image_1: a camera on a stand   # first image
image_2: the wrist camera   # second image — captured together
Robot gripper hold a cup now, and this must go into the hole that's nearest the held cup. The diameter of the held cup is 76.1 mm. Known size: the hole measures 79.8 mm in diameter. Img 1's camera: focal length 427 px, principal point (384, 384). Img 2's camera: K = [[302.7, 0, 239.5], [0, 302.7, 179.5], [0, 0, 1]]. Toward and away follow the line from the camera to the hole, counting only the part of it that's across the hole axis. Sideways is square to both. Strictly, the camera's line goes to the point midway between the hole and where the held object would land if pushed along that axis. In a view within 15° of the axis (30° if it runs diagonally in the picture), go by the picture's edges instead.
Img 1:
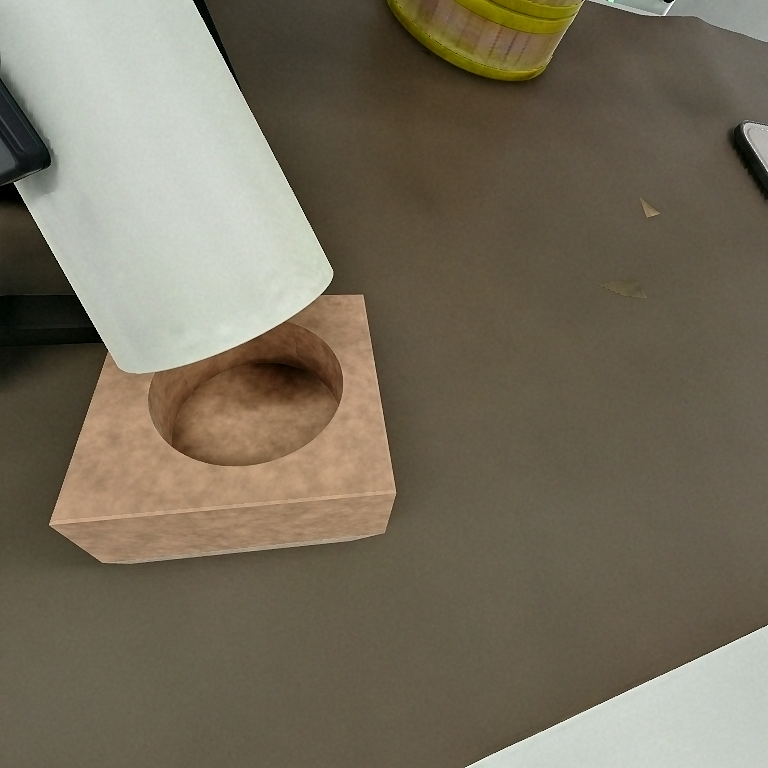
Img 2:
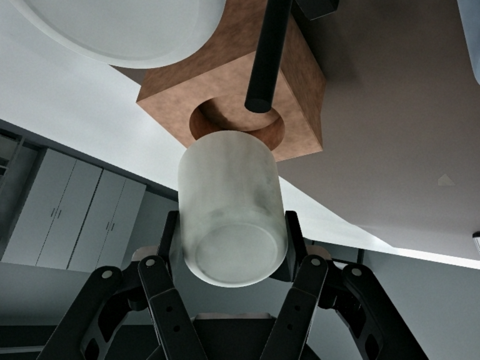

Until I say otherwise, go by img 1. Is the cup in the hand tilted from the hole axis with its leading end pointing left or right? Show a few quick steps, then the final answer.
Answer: Leading end at (229, 310)
50 mm back along its center line: (144, 152)
If it were straight, that would be at (192, 160)
The difference has a component of 49.8 px left
At about 4.05 px/mm, that's 49.8 / 4.05 = 12.3 mm
Its back end leans asin(12.3 / 50) = 14° that way, so its leading end points right
Answer: Right
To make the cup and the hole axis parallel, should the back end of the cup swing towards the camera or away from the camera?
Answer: Towards
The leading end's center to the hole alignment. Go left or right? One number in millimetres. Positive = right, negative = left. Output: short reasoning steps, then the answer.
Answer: Leading end at (229, 310), hole at (249, 382)
Gap along the axis ≈ 44.2 mm
Pushed straight in, it lands at (248, 389)
Its miss has a component of 2.8 px left
Scale that way ≈ 2.46 px/mm
Offset = 2.8 / 2.46 = 1.1 mm
Answer: 1.1
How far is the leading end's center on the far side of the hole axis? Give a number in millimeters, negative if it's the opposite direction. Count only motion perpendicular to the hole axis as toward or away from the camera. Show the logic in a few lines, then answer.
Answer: Img 1: leading end at (229, 310), hole at (249, 382)
Img 2: leading end at (227, 176), hole at (236, 131)
Let g be the gap along the axis, d the offset away from img 1's camera, and s the offset to the right in img 1
s ≈ -1.1 mm
In img 1 it looks 25.4 mm out along the axis: 0.64 g + 0.77 d = 25.4
In img 2 it looks 35.2 mm out along the axis: 0.77 g - 0.46 d + 0.44 s = 35.2
Solving: g = 44.1 mm, d = -3.7 mm
Answer: -3.7
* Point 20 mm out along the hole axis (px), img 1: (242, 350)
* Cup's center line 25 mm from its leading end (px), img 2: (229, 195)
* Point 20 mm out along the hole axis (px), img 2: (234, 150)
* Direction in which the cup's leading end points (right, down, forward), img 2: [-0.09, -0.51, 0.85]
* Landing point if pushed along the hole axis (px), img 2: (232, 132)
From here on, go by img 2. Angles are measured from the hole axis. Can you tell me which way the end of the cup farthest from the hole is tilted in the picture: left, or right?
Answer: Right
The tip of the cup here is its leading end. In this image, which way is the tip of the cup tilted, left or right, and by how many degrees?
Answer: Left, 7 degrees
